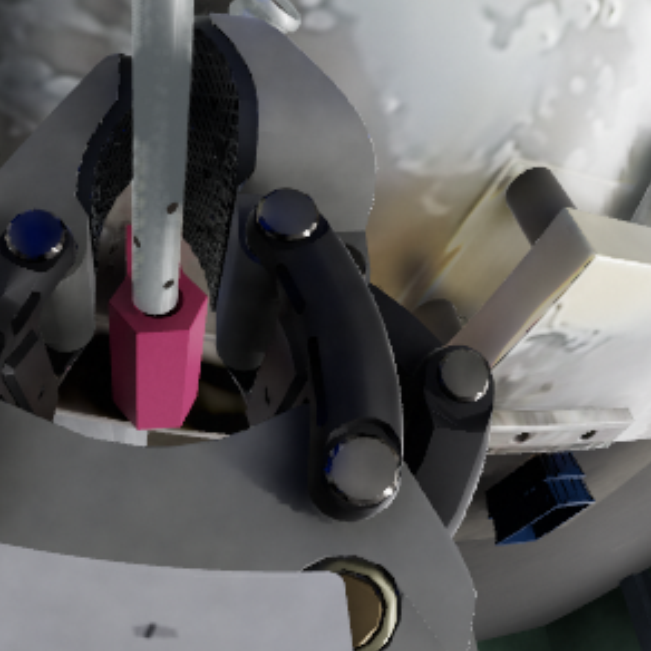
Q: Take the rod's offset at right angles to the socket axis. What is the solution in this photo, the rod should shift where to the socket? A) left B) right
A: B
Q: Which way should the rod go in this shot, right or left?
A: It should go right.
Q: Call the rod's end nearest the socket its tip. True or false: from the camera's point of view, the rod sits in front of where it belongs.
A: True
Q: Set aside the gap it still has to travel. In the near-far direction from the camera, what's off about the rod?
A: It's too near the camera.
